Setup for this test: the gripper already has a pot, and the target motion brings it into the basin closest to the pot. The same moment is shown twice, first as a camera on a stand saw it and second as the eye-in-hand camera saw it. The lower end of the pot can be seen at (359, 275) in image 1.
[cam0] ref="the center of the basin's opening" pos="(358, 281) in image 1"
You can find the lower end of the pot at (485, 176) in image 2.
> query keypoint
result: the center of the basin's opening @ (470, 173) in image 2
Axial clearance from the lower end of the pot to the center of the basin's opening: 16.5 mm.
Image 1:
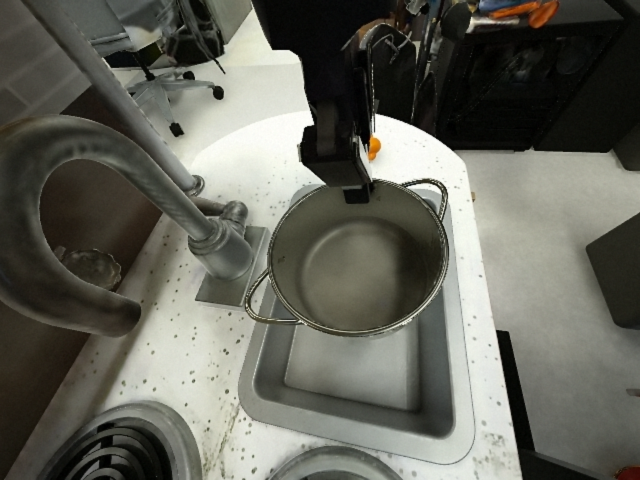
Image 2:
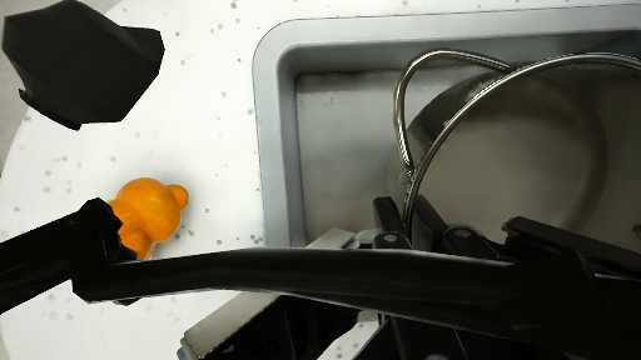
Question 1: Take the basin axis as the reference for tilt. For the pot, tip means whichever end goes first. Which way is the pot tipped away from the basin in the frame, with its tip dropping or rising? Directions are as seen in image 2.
rising
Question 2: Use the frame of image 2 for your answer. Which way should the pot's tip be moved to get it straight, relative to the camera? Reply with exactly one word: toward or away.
away
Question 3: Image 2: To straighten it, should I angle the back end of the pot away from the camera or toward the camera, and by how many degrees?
Toward the camera, 2 degrees
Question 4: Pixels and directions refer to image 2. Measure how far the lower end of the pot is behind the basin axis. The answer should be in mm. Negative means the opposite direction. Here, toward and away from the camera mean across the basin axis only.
1
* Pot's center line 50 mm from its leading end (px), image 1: (352, 249)
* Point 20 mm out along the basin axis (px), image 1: (358, 273)
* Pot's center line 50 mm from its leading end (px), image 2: (541, 208)
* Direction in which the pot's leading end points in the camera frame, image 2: [-0.07, -0.29, 0.95]
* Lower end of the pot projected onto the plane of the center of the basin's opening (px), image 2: (472, 172)
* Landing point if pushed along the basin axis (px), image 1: (359, 282)
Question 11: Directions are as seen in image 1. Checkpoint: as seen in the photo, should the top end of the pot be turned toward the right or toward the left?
right
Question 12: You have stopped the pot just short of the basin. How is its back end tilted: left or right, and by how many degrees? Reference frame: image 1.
Left, 7°
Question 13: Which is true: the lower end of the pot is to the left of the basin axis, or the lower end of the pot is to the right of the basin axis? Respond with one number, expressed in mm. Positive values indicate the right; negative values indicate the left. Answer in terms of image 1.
1
